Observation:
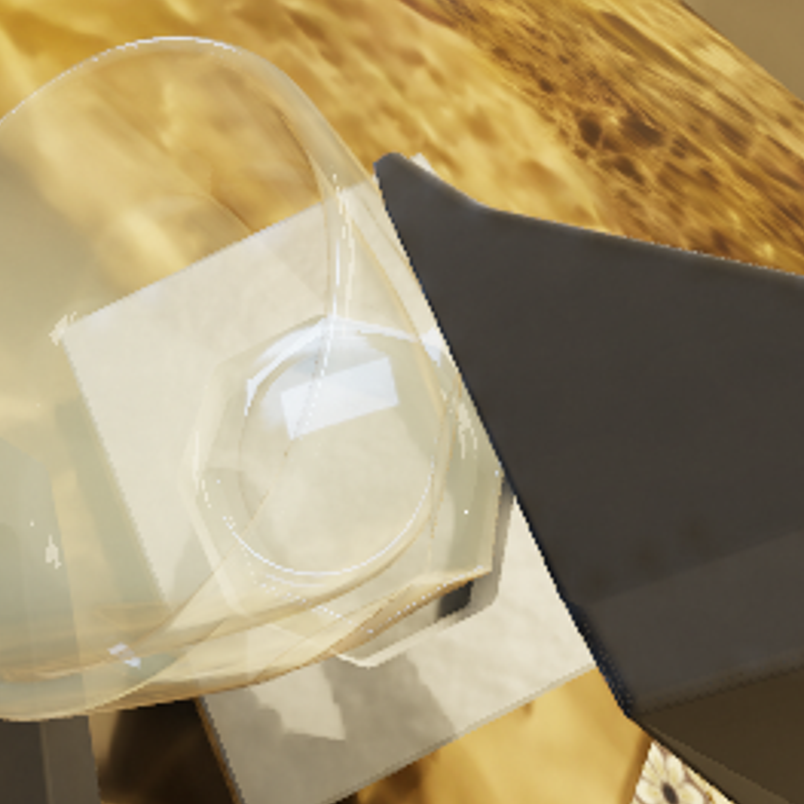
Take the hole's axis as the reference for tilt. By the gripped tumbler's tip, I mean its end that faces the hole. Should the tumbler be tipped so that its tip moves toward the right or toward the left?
Its tip should move toward the left.
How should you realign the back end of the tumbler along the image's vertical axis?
Tilt it down
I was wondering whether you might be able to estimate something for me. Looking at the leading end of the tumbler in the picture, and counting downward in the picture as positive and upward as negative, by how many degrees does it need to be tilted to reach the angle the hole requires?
-3°
